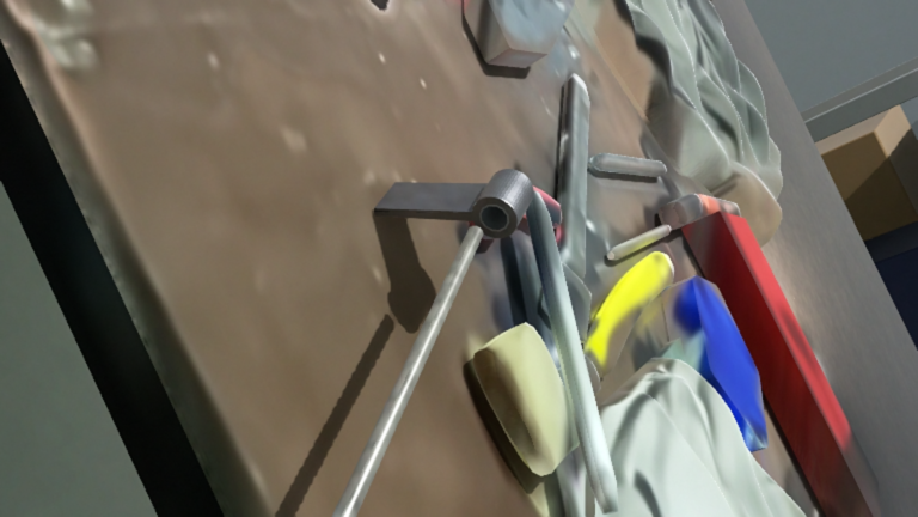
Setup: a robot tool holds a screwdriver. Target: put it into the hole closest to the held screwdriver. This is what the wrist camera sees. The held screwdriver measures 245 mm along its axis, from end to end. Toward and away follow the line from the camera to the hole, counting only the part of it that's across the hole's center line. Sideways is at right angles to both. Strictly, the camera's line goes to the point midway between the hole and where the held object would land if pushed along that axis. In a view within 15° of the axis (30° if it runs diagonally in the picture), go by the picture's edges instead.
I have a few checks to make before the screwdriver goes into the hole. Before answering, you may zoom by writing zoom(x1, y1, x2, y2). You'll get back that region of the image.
zoom(420, 170, 540, 290)
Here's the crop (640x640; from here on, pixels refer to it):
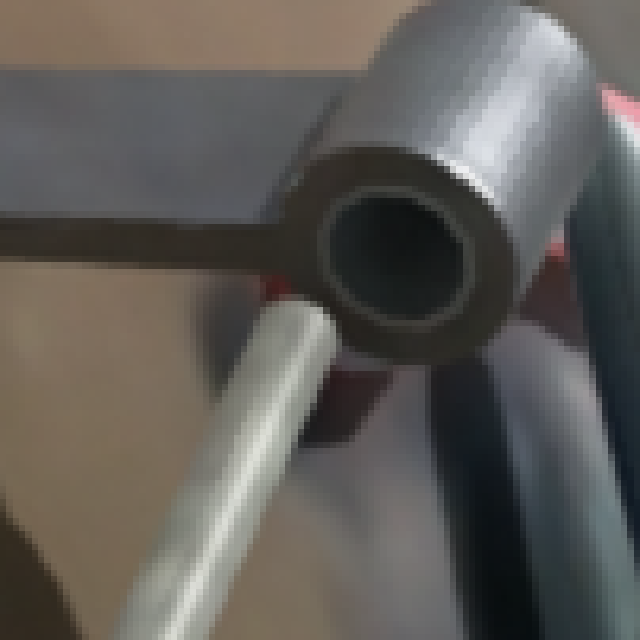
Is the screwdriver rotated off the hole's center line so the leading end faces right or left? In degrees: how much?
Left, 4.1°
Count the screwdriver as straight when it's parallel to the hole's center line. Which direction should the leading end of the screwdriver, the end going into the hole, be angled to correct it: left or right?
right
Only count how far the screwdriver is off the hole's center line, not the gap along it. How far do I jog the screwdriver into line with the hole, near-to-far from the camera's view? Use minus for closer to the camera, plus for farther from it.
-2.6 mm
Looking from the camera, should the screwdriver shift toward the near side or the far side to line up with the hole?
Near side
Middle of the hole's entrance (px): [396, 257]
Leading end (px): [297, 334]
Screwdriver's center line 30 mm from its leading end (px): [161, 630]
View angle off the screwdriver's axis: 37.1°
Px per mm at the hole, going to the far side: 13.3
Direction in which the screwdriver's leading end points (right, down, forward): [0.27, -0.57, 0.78]
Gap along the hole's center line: 8.5 mm
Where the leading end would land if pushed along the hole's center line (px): [340, 263]
